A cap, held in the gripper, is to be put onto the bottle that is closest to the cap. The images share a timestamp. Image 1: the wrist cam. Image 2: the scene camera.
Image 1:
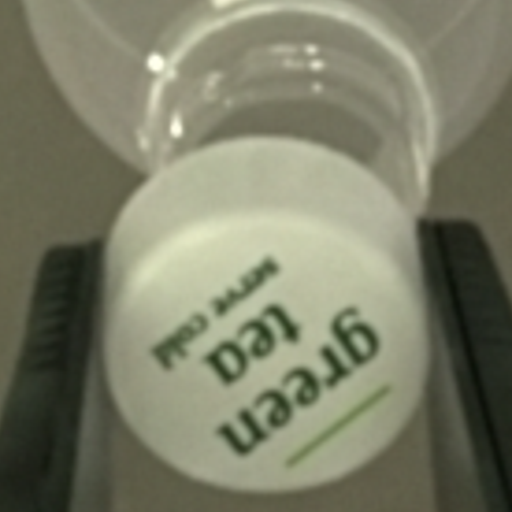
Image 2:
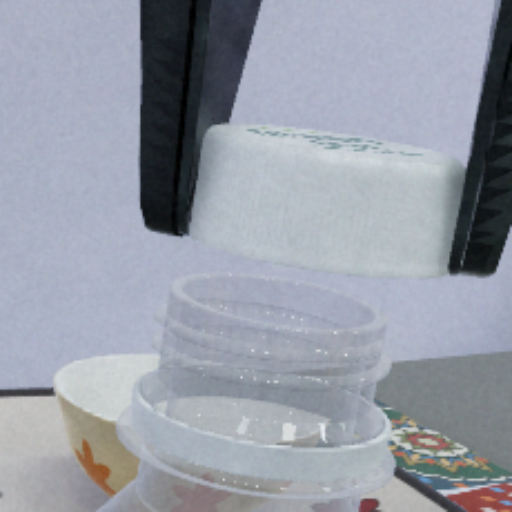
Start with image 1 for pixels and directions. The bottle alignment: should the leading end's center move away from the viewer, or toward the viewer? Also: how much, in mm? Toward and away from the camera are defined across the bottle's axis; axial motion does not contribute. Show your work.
Image 1: leading end at [262, 277], bottle at [293, 199]
Image 2: leading end at [319, 251], bottle at [279, 300]
Let g be the gap along the axis, d the offset away from image 1's camera, and s the offset to the right in image 1
s ≈ -3.2 mm
In image 1 it looks 7.0 mm out along the axis: 0.5 g + 0.87 d + 0.01 s = 7.0
In image 2 it looks 6.2 mm out along the axis: 0.97 g + 0.22 d + 0.02 s = 6.2
Solving: g = 5.3 mm, d = 5.0 mm
Answer: toward, 5.0 mm

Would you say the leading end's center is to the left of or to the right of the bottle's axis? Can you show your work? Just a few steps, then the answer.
Leading end at [262, 277], bottle at [293, 199]
Gap along the axis ≈ 5.3 mm
Pushed straight on, it lands at [262, 246]
Its miss has a component of 32.9 px to the left
Scale that way ≈ 10.23 px/mm
Offset = 32.9 / 10.23 = 3.2 mm
Answer: left

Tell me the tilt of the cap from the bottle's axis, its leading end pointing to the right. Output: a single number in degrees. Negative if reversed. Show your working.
Leading end at [262, 277]
10 mm back along its center line: [267, 343]
If it were straight, that would be at [264, 338]
The difference has a component of 2.1 px to the right
At about 11.03 px/mm, that's 2.1 / 11.03 = 0.2 mm
Its rear end leans asin(0.2 / 10) = 1° that way, so its leading end points to the left
Answer: -1

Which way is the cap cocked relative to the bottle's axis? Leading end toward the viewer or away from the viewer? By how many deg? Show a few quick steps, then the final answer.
If it were straight, the cap would be seen about 32° from end-on
It's seen about 35° from end-on
Its rear end leans 35 - 32 = 3° away from the viewer, so its leading end points toward the viewer
Answer: toward, 3 degrees
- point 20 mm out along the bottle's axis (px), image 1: [300, 318]
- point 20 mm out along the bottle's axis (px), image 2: [307, 123]
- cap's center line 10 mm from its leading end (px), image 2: [332, 163]
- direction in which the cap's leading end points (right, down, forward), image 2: [-0.13, 0.96, 0.23]
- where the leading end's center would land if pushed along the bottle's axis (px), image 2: [312, 296]

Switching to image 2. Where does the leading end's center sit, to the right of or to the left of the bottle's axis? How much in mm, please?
right, 3.6 mm
